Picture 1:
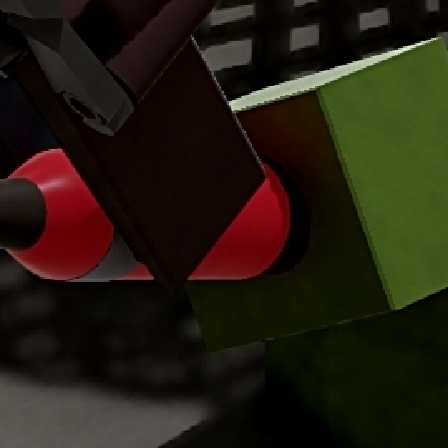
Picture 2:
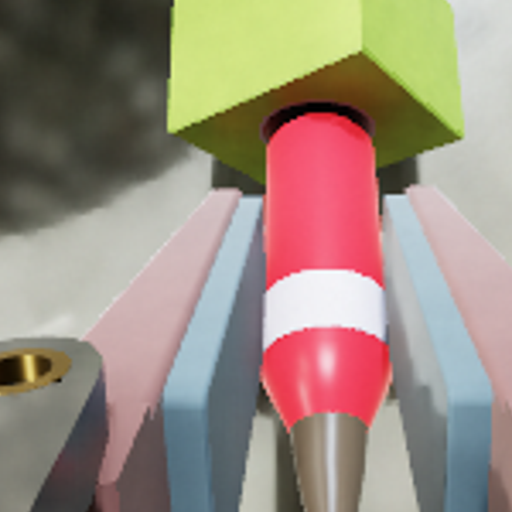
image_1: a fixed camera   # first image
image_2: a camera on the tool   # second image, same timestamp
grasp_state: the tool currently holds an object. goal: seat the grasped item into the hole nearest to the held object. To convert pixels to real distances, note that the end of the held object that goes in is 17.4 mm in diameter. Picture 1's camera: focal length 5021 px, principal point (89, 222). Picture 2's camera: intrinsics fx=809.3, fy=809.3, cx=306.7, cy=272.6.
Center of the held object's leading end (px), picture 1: (247, 217)
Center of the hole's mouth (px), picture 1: (261, 212)
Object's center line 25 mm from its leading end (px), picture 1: (140, 215)
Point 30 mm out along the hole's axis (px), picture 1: (117, 273)
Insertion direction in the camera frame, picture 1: [0.68, -0.28, 0.67]
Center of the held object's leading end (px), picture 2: (319, 147)
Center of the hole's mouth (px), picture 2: (317, 131)
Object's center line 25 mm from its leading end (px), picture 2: (323, 264)
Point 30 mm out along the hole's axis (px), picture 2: (321, 300)
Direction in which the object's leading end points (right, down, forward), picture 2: [-0.01, -0.78, 0.62]
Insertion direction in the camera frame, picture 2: [-0.02, -0.94, 0.34]
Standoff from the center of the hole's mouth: 3 mm
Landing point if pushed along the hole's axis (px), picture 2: (319, 129)
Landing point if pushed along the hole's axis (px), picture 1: (263, 210)
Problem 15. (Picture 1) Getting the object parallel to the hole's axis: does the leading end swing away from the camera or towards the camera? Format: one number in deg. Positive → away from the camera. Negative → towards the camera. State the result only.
-12
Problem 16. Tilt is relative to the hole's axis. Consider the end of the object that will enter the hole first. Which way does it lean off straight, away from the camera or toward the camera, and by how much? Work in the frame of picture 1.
Away from the camera, 12°
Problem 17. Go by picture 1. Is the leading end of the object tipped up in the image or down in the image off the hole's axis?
Down
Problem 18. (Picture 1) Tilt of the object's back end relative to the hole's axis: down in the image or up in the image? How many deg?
14° up
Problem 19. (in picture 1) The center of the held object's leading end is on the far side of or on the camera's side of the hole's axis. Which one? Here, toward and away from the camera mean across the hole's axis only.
Camera's side
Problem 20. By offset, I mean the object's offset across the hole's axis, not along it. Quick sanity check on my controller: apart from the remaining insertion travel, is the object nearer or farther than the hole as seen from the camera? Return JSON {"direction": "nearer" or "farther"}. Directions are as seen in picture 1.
{"direction": "nearer"}
